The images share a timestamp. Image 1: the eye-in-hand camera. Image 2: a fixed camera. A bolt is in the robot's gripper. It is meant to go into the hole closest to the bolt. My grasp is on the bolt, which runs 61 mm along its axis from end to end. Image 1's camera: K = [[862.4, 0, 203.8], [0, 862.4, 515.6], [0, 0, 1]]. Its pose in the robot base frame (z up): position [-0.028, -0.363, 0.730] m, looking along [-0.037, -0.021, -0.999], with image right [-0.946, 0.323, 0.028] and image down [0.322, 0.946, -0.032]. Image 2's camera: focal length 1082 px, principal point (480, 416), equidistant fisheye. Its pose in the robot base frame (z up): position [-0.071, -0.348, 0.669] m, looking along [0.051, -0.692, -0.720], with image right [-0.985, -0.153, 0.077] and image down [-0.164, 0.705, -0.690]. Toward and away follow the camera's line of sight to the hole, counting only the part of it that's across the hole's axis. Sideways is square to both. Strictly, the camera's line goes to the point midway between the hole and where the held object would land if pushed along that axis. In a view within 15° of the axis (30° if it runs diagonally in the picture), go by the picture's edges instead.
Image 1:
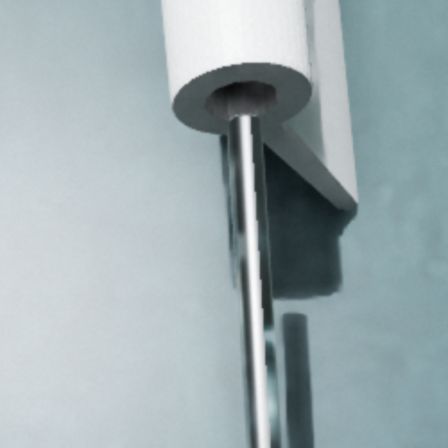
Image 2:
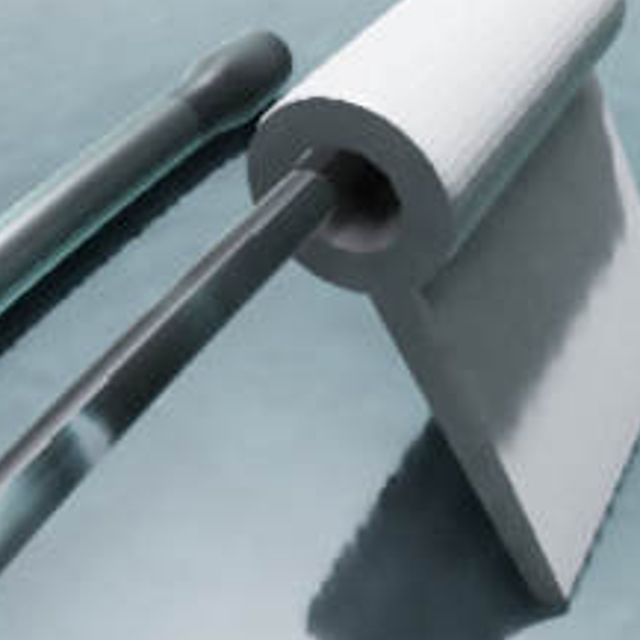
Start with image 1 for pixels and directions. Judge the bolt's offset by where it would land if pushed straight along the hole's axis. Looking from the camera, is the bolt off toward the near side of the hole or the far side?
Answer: Near side
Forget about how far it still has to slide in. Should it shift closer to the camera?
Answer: No
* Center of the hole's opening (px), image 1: (242, 101)
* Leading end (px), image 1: (243, 120)
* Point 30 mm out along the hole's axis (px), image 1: (263, 333)
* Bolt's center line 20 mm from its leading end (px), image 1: (253, 279)
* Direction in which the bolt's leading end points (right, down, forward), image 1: [-0.06, -1.00, 0.03]
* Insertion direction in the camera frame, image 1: [-0.09, -1.00, 0.03]
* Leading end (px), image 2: (314, 191)
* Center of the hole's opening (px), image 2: (345, 200)
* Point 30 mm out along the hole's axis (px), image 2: (112, 464)
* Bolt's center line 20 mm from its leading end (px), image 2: (147, 358)
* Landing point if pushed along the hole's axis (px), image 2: (341, 165)
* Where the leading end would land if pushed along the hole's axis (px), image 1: (240, 88)
